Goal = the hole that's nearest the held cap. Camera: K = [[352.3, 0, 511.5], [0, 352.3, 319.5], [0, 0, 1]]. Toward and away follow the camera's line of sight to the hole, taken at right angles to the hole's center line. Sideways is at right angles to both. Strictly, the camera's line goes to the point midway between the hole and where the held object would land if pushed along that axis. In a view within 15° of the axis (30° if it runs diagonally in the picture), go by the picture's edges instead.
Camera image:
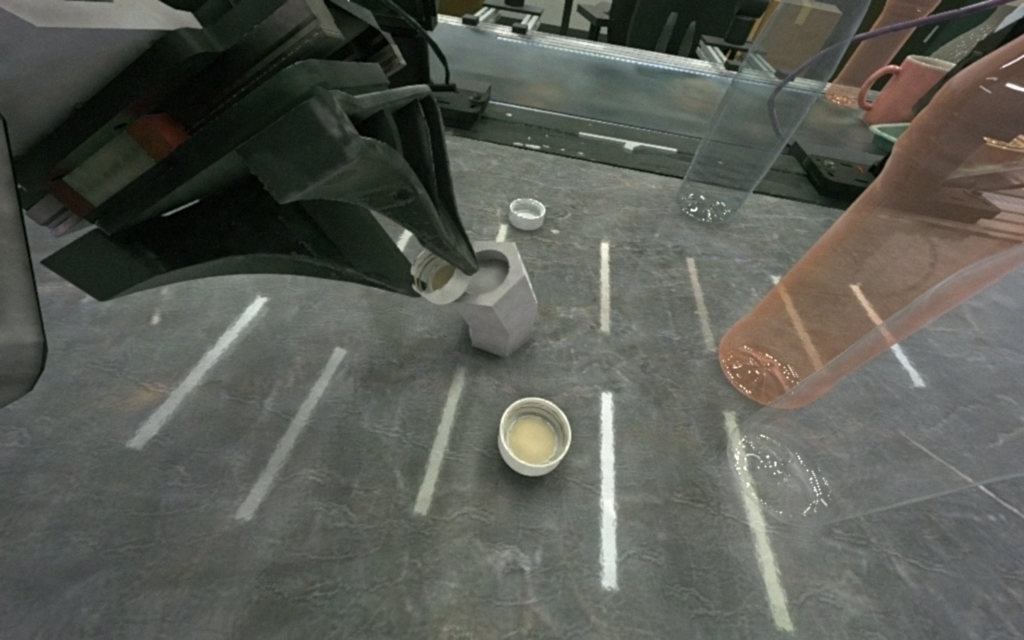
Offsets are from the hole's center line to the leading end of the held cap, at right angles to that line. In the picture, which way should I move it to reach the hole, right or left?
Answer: right
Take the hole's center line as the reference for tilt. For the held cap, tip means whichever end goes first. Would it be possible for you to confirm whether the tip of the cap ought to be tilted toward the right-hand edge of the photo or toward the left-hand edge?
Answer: It ought to be tilted toward the left-hand edge.
